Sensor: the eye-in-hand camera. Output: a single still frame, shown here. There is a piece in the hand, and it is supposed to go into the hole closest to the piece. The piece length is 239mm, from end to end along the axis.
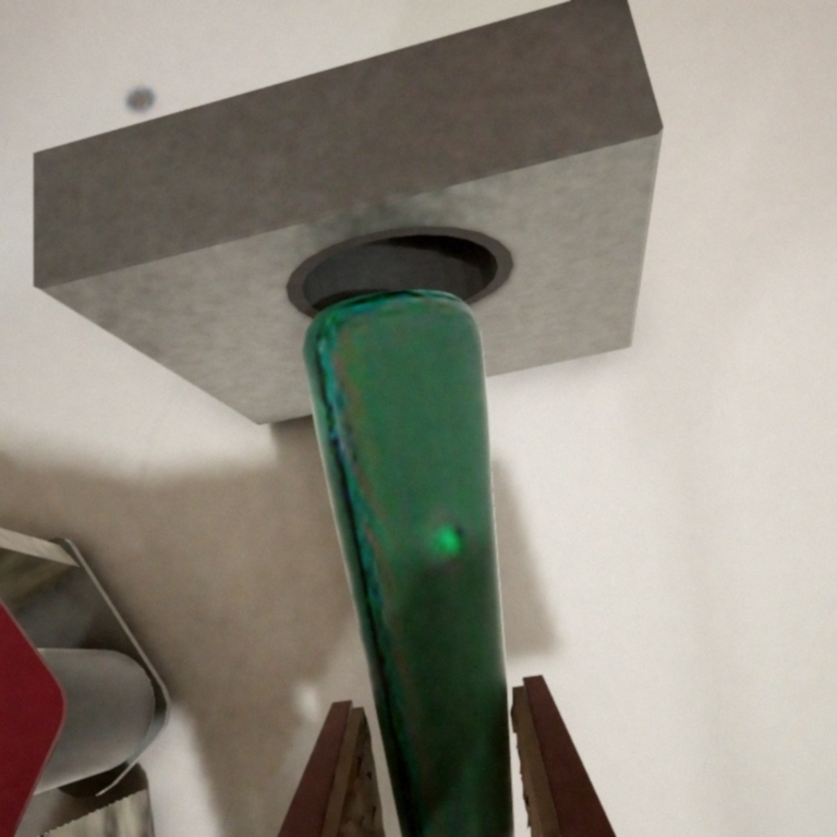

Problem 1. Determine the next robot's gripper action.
Swing the piece's rear end 5° toward the viewer, pivoting on its leading end. Move the piece 3.1 mm to the right and 1.9 mm toward the viewer. Then guide it straight in.

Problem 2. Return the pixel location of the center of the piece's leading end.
(387, 312)

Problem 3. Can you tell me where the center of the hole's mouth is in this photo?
(400, 282)

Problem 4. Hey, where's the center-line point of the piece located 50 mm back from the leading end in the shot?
(427, 594)

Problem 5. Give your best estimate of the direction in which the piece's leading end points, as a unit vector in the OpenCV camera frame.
[-0.14, -0.97, 0.20]

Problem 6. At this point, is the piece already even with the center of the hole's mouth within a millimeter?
no

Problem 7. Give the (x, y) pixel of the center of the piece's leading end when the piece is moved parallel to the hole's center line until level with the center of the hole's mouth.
(384, 289)

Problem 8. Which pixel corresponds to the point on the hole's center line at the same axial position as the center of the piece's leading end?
(404, 305)
